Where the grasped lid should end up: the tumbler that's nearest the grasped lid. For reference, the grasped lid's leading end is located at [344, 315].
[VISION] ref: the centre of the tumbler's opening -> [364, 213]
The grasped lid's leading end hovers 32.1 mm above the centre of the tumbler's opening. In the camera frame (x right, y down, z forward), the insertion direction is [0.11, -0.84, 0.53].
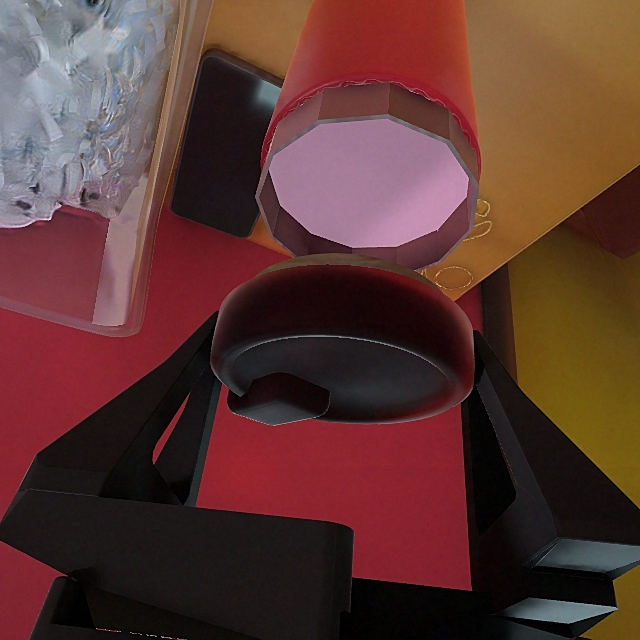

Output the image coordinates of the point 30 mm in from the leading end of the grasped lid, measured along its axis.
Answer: [336, 397]
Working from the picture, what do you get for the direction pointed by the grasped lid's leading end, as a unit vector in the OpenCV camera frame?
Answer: [0.11, -0.88, 0.47]
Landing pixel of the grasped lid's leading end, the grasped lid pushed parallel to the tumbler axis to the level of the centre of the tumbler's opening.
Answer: [351, 246]
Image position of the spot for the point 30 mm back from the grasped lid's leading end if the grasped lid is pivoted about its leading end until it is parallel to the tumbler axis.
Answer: [336, 394]
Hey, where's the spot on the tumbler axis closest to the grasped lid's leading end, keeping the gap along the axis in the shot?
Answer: [358, 285]
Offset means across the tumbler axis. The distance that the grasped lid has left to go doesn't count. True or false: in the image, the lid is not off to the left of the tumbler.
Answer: False
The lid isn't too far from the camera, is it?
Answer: Yes, it is.
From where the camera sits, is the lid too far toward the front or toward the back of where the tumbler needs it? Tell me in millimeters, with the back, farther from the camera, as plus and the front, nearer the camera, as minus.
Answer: +18.0 mm
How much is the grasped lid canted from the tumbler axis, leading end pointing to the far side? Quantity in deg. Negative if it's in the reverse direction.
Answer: -4
